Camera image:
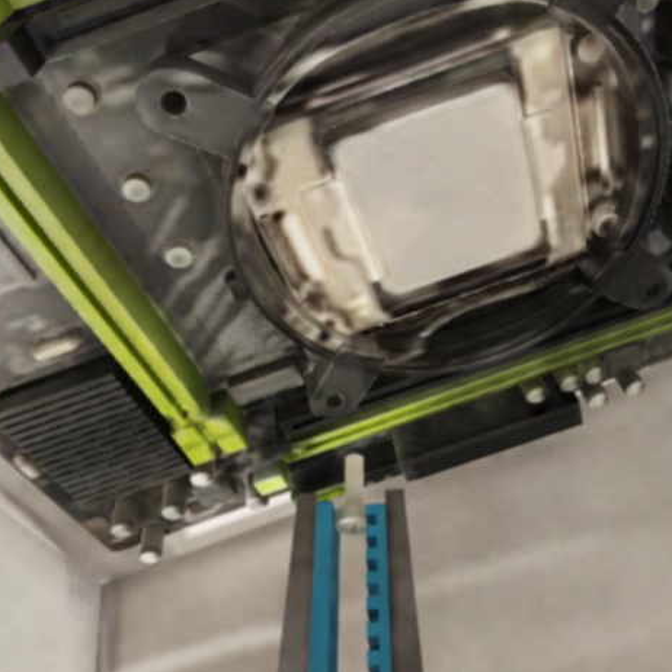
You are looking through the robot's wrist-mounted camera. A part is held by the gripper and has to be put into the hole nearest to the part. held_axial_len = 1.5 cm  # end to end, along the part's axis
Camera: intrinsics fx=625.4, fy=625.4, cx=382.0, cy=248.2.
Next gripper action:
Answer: Swing the part's rear end 9 degrees right and 8 degrees to the near side, pivoting on its leading end. Move the part 2.4 mm left and 1.4 mm to the far side. Then slide it straight in.
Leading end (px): x=354, y=456
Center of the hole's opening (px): x=334, y=402
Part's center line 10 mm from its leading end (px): x=354, y=502
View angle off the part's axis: 62 degrees
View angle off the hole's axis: 48 degrees
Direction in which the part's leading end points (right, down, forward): [-0.03, -0.69, 0.73]
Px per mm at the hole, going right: 4.3
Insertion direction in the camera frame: [-0.18, -0.56, 0.81]
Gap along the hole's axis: 17.2 mm
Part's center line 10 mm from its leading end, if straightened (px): x=361, y=498
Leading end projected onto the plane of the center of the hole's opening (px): x=344, y=396
